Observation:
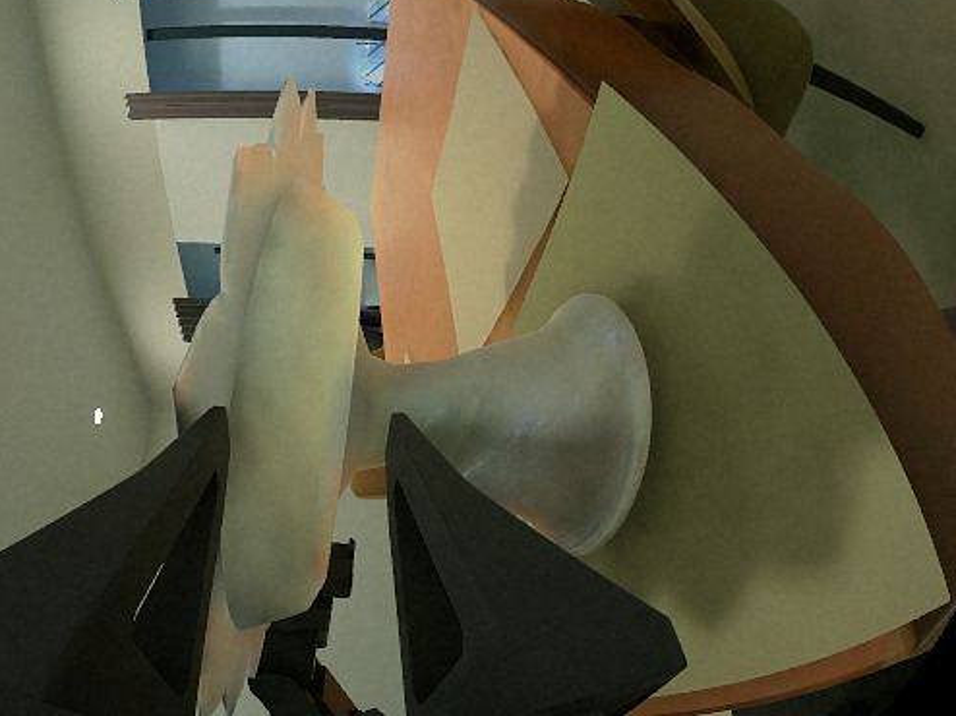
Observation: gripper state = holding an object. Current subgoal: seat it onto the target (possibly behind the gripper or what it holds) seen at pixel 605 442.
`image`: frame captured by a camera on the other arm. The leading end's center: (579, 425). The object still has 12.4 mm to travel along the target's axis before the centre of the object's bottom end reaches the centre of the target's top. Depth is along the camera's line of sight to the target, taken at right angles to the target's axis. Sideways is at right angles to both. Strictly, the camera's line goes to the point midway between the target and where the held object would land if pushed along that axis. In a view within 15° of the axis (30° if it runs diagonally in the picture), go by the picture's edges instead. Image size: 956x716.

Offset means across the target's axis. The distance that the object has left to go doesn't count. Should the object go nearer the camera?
Yes
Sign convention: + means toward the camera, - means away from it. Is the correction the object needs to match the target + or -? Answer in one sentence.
The correction is +.
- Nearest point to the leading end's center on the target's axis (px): (586, 445)
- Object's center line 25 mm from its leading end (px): (537, 424)
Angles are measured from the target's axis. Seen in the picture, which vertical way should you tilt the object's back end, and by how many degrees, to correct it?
Down, 6°
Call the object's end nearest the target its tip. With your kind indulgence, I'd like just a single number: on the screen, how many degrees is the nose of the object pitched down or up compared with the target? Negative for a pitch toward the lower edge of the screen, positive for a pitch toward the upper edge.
-6°
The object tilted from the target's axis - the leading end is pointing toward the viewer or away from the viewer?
Toward
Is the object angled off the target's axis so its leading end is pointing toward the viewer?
Yes
